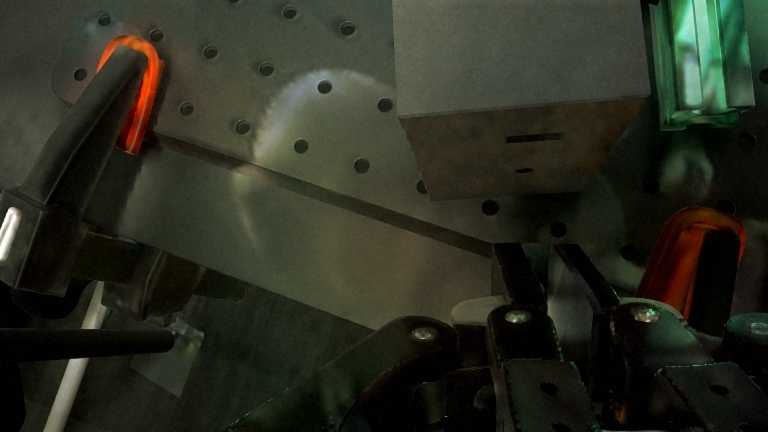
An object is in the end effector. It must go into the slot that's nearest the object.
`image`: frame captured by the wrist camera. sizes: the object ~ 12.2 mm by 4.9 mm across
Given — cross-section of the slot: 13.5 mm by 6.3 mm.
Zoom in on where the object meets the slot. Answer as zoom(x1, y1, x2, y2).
zoom(420, 90, 630, 300)
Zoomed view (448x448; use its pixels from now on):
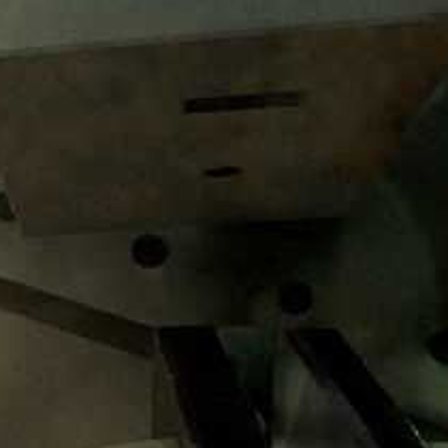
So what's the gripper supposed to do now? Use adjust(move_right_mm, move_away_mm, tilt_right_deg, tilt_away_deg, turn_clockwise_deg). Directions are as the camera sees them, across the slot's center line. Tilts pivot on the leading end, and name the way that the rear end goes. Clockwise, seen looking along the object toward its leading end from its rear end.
adjust(3.6, -7.3, 0, 3, -12)
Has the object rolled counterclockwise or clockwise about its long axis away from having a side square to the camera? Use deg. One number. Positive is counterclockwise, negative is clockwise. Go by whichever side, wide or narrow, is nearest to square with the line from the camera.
-16
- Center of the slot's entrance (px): [242, 102]
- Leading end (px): [231, 330]
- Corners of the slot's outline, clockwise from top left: [187, 99], [302, 90], [296, 105], [185, 114]
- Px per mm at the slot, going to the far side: 2.3
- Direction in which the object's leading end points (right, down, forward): [-0.02, -0.97, 0.23]
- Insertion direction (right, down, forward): [-0.04, -0.98, 0.18]
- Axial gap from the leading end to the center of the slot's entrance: 26.7 mm
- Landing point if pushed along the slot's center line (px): [214, 121]
